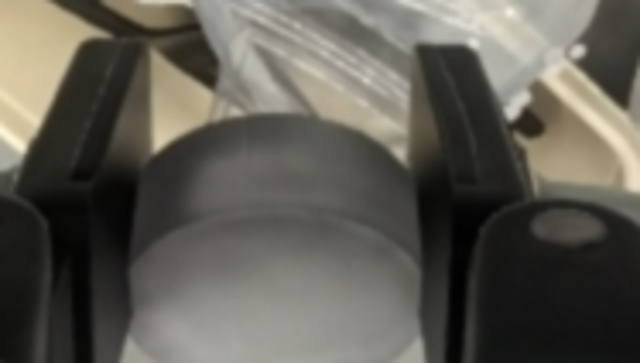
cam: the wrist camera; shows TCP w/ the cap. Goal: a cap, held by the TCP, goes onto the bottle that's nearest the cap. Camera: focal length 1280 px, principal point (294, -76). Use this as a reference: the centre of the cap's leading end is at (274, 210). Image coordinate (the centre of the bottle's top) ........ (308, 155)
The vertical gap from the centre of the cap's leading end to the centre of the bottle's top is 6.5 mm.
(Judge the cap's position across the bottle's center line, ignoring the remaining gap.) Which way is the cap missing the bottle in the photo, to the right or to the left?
It's missing it to the left.
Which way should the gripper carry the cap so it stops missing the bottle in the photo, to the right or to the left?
It should carry it to the right.
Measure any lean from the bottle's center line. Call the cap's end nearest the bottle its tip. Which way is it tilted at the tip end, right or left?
left
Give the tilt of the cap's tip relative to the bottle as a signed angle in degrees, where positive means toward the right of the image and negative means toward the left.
-15°
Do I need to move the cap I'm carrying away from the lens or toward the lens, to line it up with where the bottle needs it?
I need to move it toward the lens.
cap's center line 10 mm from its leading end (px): (274, 294)
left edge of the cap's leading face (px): (128, 190)
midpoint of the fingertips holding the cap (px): (277, 130)
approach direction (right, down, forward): [0.24, -0.58, 0.78]
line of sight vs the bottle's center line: 48 degrees
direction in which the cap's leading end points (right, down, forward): [-0.01, -0.62, 0.79]
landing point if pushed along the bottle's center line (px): (290, 163)
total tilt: 15 degrees
